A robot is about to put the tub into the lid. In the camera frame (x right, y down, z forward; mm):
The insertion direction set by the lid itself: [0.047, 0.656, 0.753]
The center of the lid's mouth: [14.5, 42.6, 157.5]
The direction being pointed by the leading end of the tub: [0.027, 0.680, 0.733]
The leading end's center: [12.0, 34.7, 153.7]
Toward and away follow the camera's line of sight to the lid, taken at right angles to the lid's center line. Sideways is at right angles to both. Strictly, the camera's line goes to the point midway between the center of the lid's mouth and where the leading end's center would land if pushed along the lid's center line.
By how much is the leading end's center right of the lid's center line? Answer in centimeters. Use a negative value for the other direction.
-0.24

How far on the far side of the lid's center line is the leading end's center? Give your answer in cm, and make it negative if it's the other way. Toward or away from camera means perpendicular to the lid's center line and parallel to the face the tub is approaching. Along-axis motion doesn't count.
0.33

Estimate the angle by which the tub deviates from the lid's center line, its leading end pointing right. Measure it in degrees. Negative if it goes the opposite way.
-1
